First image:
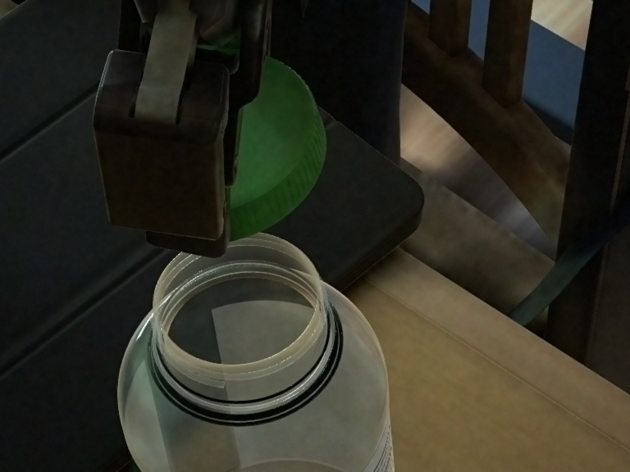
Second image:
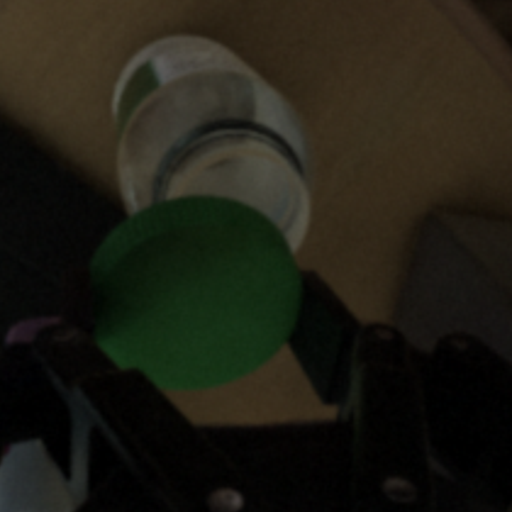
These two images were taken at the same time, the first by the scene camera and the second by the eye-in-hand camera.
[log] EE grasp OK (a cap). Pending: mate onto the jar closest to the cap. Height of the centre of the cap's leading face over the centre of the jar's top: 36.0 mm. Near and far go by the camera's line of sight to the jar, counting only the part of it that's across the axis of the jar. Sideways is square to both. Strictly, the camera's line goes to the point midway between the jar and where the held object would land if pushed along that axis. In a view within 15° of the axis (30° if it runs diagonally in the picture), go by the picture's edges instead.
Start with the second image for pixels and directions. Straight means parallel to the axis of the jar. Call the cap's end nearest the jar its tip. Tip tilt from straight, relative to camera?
6° toward the camera.

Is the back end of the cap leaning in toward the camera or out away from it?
away
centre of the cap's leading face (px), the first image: (218,156)
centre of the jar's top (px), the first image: (237,297)
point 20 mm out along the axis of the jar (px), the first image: (229,254)
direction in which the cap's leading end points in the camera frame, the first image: [0.18, 0.59, 0.79]
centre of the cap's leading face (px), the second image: (192,289)
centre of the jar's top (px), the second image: (241,220)
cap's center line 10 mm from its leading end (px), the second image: (197,312)
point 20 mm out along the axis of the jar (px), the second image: (255,248)
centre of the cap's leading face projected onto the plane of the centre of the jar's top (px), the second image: (178,232)
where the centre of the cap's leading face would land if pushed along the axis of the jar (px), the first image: (232,236)
